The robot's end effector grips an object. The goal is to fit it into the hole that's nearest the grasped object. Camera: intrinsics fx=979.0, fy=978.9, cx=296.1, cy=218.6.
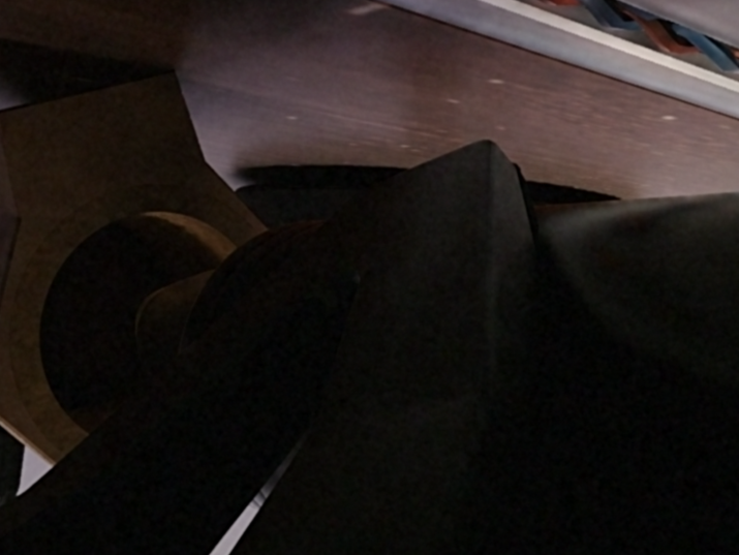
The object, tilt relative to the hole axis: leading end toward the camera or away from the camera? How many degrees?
0 degrees
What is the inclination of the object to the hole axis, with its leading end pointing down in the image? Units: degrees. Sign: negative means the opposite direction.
1
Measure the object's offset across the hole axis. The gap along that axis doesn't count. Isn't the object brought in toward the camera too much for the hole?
No
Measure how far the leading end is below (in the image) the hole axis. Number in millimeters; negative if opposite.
0.5
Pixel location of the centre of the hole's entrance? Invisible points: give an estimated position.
(159, 331)
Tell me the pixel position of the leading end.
(182, 340)
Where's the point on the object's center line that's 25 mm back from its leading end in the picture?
(263, 357)
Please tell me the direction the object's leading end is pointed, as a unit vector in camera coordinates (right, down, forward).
[-0.49, 0.03, 0.87]
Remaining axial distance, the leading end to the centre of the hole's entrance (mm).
3.2 mm
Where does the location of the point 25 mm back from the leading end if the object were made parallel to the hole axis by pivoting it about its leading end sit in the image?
(261, 360)
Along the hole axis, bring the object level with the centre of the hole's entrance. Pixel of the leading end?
(174, 338)
